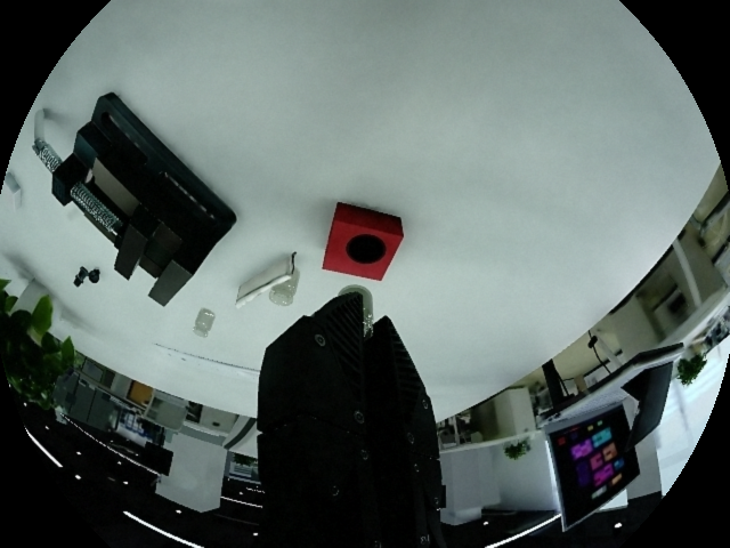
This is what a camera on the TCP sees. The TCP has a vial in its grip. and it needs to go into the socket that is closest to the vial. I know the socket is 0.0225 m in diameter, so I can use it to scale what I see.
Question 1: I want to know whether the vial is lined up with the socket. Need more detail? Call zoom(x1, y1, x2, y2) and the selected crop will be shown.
zoom(290, 210, 430, 350)
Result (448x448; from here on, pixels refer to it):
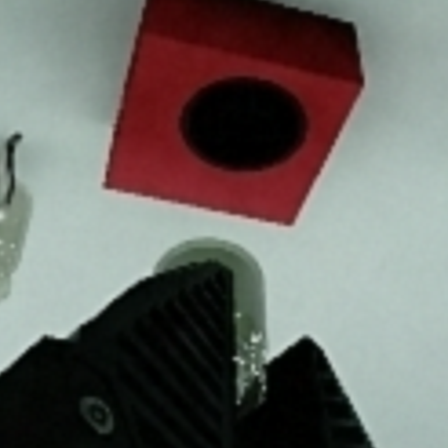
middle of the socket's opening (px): (243, 127)
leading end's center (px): (208, 282)
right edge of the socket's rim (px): (299, 129)
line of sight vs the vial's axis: 38.8 deg
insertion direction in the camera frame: [0.02, -0.73, 0.68]
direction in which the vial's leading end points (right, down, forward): [-0.01, -0.55, 0.84]
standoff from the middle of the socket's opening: 28.9 mm
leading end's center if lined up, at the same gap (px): (241, 236)
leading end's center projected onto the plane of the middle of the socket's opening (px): (213, 174)
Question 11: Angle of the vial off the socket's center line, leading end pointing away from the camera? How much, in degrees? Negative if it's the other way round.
14.0
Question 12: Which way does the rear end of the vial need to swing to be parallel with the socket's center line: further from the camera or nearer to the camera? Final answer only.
further
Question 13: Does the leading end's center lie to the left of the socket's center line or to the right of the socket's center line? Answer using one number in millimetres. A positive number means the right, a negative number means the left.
-5.8
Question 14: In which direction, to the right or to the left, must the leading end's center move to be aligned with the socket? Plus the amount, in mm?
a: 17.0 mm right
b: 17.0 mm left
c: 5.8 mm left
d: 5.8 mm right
d
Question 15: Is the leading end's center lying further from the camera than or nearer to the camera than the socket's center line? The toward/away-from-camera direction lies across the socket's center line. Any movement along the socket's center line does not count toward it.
further
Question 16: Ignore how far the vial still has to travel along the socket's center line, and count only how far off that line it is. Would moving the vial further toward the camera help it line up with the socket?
Yes
